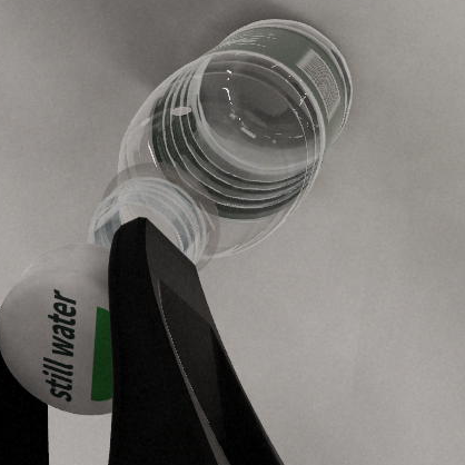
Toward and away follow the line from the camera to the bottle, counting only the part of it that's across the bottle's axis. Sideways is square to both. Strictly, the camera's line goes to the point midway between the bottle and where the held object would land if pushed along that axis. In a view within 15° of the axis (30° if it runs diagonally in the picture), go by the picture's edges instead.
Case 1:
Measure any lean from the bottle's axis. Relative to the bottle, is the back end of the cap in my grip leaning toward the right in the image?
Yes

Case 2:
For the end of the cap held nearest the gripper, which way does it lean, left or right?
right

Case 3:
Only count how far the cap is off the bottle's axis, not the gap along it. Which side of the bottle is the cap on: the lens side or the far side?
the lens side

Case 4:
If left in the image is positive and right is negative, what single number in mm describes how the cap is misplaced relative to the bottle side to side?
-2.5 mm

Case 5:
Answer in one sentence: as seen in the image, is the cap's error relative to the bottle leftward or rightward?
Its error is rightward.
